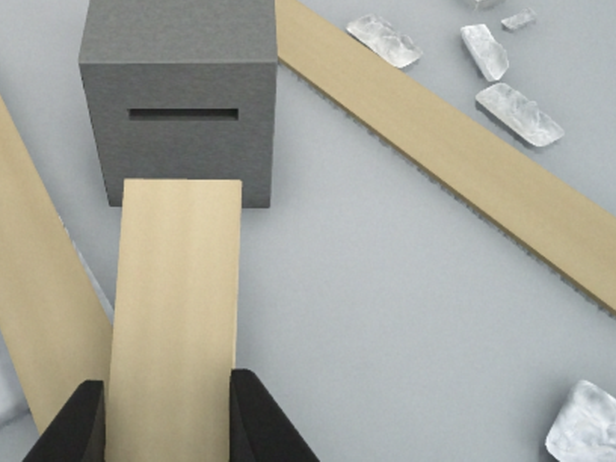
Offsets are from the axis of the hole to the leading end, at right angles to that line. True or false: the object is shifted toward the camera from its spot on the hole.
True
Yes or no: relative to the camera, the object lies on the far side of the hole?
No
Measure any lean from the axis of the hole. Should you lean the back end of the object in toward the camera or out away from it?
toward
